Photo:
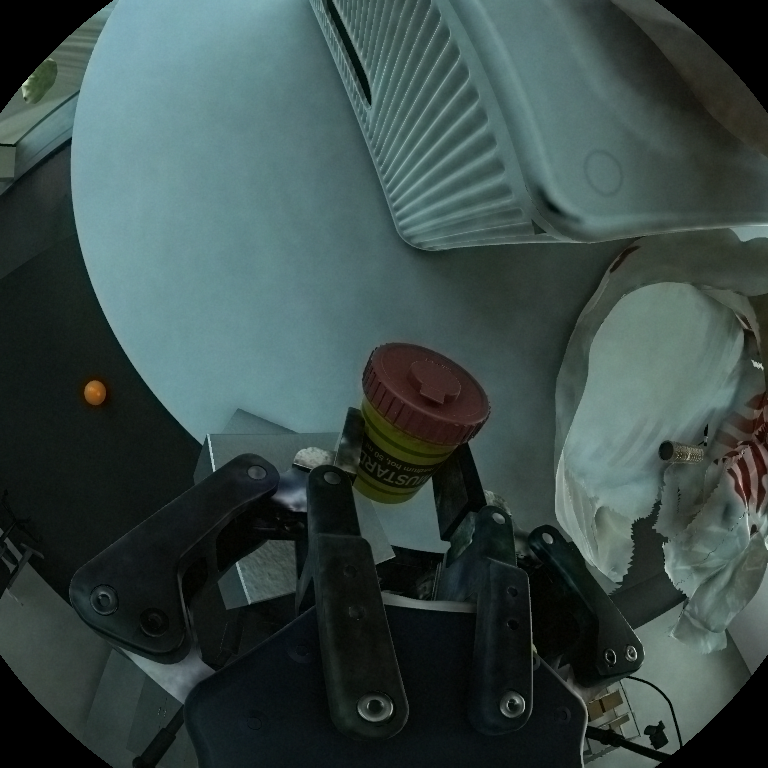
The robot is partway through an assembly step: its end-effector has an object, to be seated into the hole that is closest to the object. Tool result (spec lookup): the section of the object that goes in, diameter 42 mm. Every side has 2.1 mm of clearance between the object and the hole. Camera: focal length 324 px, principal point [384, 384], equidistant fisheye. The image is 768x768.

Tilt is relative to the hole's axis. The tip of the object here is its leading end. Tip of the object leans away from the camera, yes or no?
Yes
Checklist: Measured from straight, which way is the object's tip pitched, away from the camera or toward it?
The tip is pitched 4° away from the camera.
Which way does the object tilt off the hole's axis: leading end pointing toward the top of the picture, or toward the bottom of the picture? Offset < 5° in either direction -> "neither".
Down
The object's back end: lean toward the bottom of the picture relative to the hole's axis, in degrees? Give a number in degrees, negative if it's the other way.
-15
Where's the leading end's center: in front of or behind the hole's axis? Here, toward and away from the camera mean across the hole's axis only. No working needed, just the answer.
Behind
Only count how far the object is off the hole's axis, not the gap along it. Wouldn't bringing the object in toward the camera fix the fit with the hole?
Yes
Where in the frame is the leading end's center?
[381, 471]
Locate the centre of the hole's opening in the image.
[325, 512]
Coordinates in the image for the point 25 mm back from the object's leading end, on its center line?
[403, 433]
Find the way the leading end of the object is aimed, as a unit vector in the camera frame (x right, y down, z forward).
[-0.35, 0.78, 0.52]
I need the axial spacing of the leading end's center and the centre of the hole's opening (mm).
36.6 mm
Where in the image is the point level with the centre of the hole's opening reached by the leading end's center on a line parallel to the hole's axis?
[342, 500]
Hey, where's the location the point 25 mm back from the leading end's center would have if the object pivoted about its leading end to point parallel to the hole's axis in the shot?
[416, 443]
